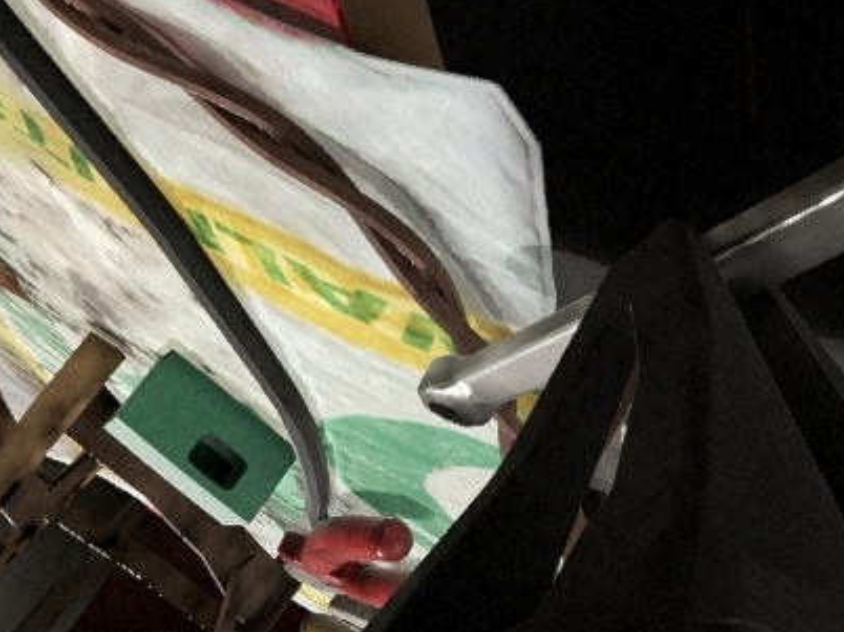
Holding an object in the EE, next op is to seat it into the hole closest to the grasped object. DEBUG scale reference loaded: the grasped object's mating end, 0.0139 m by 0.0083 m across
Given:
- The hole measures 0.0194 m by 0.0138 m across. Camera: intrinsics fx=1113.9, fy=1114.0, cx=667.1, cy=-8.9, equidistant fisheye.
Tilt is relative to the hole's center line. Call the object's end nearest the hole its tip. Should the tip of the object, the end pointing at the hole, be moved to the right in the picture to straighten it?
Yes
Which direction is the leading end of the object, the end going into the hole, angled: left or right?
left
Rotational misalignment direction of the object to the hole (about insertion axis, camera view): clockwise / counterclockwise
counterclockwise
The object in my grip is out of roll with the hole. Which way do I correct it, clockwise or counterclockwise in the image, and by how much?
Clockwise, by 5.9°.
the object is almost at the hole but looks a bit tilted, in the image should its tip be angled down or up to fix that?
its tip should be angled up.
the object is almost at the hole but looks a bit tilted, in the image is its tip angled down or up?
its tip is angled down.
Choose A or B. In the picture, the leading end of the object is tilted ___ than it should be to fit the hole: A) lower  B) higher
A
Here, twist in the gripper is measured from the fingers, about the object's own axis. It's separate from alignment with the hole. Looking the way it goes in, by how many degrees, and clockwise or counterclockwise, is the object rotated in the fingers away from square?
It's rotated 5.4° clockwise away from square.
